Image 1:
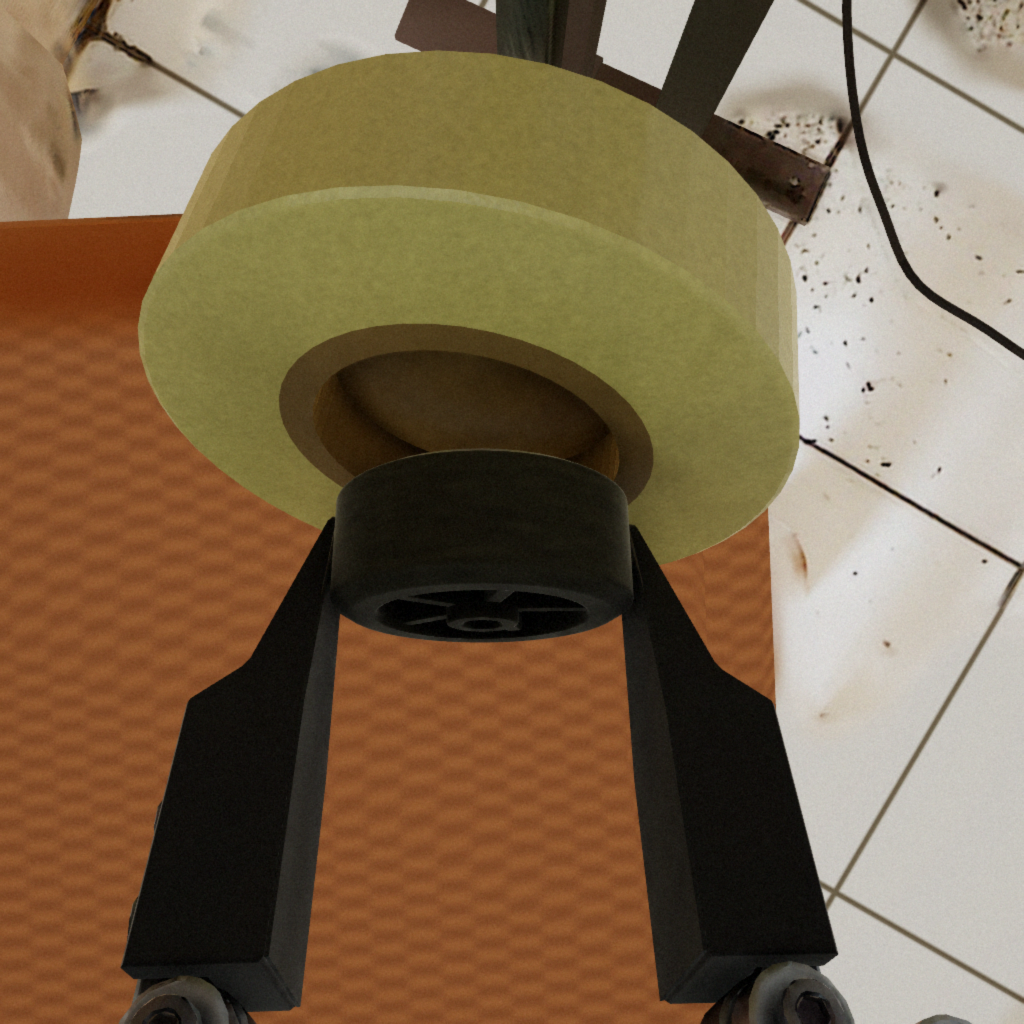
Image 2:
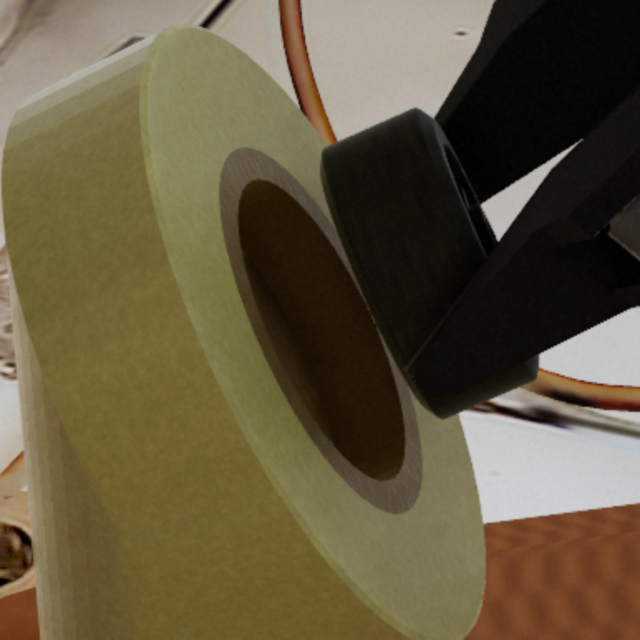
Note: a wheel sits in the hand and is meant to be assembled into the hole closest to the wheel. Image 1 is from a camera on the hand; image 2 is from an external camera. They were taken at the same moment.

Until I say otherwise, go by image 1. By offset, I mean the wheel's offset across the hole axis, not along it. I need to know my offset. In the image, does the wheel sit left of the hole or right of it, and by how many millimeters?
Right of it, 3.7 mm

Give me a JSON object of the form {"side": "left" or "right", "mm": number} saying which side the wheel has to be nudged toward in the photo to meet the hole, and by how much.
{"side": "left", "mm": 3.7}

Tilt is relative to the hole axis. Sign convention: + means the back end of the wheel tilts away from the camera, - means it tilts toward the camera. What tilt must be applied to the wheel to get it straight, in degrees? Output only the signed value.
-6

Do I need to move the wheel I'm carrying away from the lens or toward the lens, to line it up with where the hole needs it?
I need to move it away from the lens.

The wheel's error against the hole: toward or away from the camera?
Toward

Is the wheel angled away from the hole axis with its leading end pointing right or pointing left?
Left

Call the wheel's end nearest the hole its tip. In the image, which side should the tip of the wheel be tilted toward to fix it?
Right
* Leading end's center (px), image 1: (482, 494)
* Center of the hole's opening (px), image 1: (465, 450)
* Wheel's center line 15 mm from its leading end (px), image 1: (482, 595)
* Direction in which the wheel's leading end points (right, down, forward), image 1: [-0.01, -0.94, 0.35]
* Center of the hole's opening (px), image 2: (323, 329)
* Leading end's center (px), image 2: (367, 291)
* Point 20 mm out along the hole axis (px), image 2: (450, 270)
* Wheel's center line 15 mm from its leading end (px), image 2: (466, 247)
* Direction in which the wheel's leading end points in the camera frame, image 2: [-0.91, 0.40, 0.12]
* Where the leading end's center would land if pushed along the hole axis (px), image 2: (322, 311)
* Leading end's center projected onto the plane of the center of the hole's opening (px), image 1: (490, 452)
